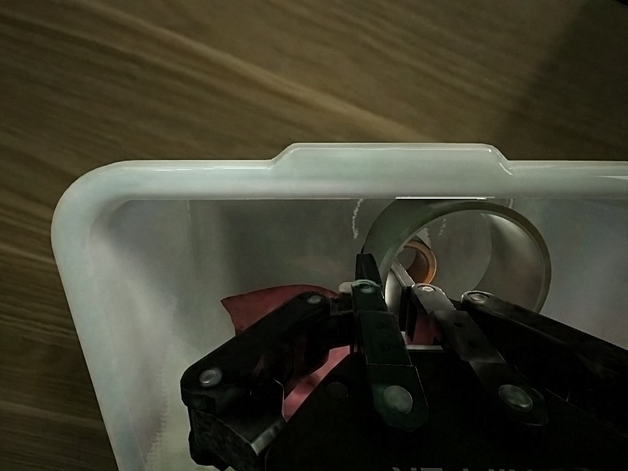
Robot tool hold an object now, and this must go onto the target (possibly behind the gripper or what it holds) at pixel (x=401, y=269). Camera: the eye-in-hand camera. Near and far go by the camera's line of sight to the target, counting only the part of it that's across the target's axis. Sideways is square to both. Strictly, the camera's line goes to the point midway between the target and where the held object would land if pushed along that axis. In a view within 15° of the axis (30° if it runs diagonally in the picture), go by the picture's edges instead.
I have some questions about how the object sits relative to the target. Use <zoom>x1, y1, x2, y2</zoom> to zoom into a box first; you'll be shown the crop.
<zoom>340, 140, 540, 340</zoom>
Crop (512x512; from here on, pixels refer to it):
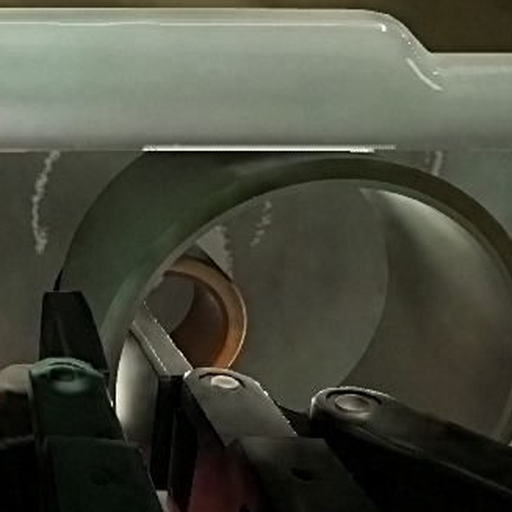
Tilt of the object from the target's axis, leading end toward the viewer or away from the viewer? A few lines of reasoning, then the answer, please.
If it were straight, the object would be seen about 32° from end-on
It's seen about 29° from end-on
Its back end leans 32 - 29 = 3° toward the viewer, so its leading end points away from the viewer
=> away
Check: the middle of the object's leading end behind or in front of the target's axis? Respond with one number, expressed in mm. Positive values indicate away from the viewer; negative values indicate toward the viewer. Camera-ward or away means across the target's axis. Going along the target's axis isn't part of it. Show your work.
Leading end at (231, 297), target at (156, 331)
Gap along the axis ≈ 10.2 mm
Pushed straight on, it lands at (216, 280)
Its miss has a component of 8.4 px toward the viewer
Scale that way ≈ 3.43 px/mm
Offset = 8.4 / 3.43 = 2.4 mm
=> -2.4
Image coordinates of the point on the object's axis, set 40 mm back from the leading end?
(301, 371)
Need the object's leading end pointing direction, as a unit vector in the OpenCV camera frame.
[0.01, -0.30, 0.95]
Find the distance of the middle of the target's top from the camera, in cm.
22.0 cm
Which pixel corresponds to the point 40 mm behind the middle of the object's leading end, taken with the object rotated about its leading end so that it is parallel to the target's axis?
(306, 380)
